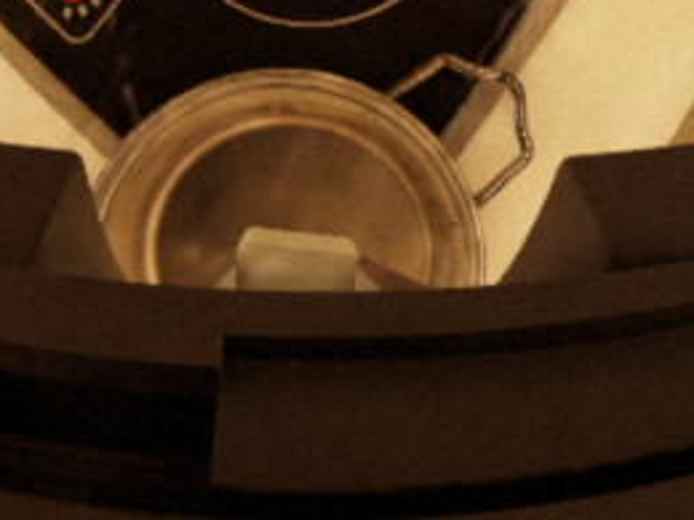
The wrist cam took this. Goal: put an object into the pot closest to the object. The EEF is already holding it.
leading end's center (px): (294,282)
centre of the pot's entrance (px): (273,273)
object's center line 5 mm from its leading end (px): (293,287)
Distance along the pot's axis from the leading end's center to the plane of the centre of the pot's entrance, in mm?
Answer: Can't tell exactly from nearly end-on: probably 0 to 21 mm. A look from the side would settle it.
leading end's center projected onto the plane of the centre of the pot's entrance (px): (300,272)
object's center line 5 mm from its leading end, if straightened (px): (291,287)
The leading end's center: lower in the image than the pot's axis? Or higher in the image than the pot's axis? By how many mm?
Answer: 0.3 mm higher
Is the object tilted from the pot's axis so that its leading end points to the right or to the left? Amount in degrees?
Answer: 7° left
